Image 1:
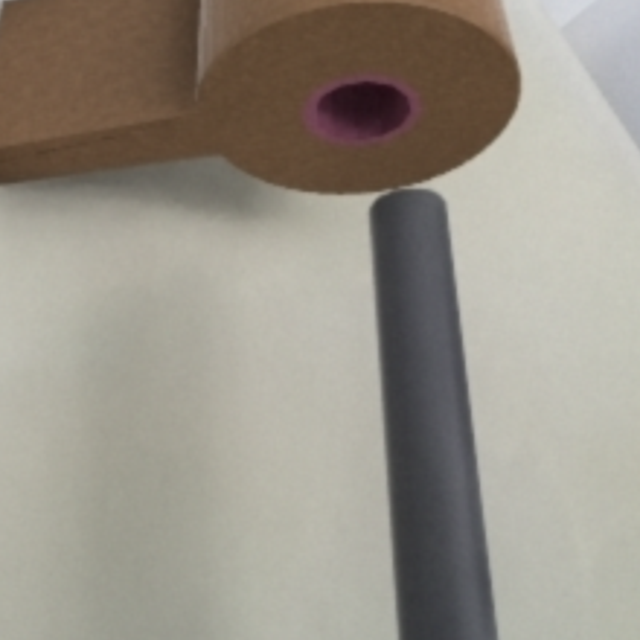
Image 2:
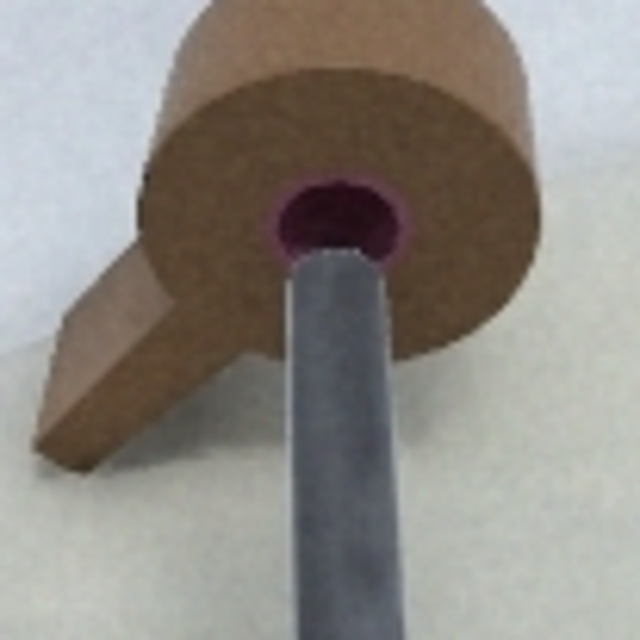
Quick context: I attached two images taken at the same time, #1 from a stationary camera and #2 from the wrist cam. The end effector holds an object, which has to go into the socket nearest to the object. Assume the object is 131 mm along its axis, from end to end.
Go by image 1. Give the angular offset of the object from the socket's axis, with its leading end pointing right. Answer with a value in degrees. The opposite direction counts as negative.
2

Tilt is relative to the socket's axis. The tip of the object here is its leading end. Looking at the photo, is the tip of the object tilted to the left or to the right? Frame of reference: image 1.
To the right.

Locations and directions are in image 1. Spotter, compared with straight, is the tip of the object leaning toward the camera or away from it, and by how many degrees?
Toward the camera, 7°

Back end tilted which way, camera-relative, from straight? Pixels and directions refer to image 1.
Away from the camera.

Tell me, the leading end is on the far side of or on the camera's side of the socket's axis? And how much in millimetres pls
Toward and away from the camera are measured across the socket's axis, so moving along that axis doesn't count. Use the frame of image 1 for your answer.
Camera's side, 5.3 mm

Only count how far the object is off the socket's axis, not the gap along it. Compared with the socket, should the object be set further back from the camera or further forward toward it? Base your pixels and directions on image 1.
Further back

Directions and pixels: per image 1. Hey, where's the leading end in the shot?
(407, 199)

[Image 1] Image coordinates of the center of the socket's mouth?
(362, 112)

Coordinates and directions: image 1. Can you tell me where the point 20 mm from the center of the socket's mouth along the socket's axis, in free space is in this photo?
(373, 223)

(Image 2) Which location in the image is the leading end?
(335, 274)

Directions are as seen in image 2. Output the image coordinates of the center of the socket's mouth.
(338, 229)

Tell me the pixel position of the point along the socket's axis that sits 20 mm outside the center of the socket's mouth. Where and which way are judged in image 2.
(332, 322)

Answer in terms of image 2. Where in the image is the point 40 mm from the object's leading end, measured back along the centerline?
(346, 545)

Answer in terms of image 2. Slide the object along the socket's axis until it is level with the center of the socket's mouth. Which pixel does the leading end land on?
(341, 184)

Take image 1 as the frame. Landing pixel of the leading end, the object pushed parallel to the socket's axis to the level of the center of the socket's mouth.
(392, 88)
